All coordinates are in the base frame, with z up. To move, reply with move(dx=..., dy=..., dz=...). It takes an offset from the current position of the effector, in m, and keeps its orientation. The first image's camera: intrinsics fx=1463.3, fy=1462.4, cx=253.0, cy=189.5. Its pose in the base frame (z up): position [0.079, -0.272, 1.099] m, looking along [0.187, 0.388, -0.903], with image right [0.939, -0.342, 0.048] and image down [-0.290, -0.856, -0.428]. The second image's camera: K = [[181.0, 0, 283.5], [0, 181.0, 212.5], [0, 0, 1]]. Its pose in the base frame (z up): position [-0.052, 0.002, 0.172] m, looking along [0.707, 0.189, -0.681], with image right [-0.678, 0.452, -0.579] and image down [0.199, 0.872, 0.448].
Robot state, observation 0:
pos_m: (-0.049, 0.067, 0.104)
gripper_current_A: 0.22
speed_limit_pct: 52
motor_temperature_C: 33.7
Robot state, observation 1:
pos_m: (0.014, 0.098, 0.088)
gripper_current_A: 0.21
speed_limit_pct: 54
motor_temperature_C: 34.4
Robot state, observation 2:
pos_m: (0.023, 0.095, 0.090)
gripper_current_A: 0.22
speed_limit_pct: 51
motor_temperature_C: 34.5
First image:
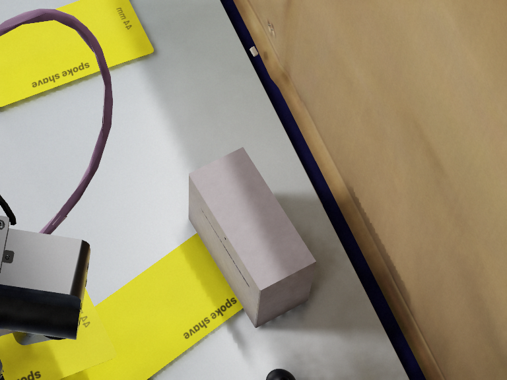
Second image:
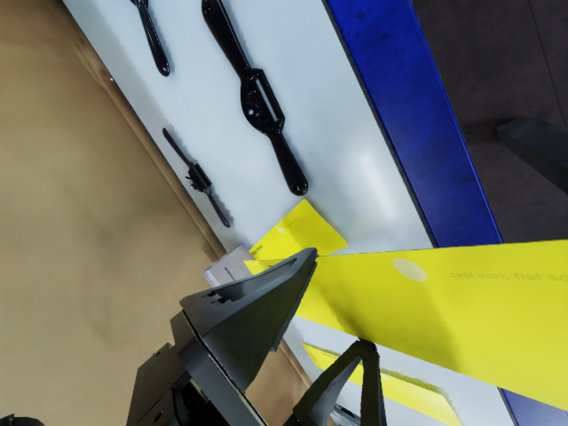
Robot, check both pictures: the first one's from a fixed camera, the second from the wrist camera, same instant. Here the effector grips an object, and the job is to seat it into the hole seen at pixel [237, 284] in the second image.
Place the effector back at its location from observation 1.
move(dx=-0.009, dy=0.003, dz=-0.002)
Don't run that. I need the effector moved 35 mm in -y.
move(dx=0.000, dy=-0.035, dz=0.000)
